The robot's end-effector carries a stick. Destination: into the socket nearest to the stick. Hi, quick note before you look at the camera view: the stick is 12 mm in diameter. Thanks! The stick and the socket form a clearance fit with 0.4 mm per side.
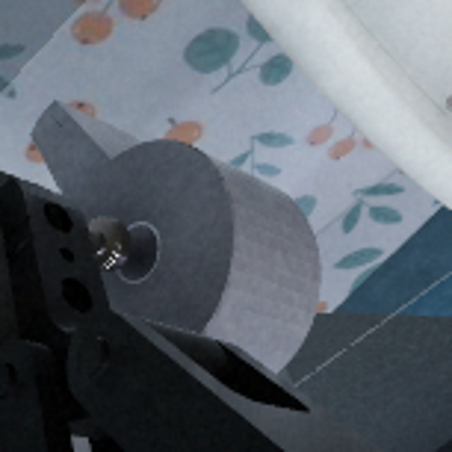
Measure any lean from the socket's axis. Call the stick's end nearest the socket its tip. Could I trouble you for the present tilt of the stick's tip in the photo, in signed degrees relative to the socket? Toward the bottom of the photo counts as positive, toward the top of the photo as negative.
-8°
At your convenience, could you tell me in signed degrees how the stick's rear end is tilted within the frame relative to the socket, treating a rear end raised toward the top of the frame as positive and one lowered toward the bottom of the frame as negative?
-8°
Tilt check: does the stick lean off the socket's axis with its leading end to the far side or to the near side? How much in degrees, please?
5° to the far side
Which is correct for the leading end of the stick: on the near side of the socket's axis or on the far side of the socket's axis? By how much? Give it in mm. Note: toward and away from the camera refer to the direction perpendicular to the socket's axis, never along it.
4.2 mm to the far side
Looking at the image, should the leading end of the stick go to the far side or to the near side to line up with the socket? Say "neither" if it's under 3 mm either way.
Near side
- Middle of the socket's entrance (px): x=136, y=252
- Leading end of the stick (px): x=114, y=245
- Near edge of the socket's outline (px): x=156, y=258
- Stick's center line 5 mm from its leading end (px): x=99, y=243
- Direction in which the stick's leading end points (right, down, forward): [0.66, 0.18, 0.73]
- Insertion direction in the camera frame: [0.68, 0.32, 0.65]
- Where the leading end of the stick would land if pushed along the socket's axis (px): x=124, y=248
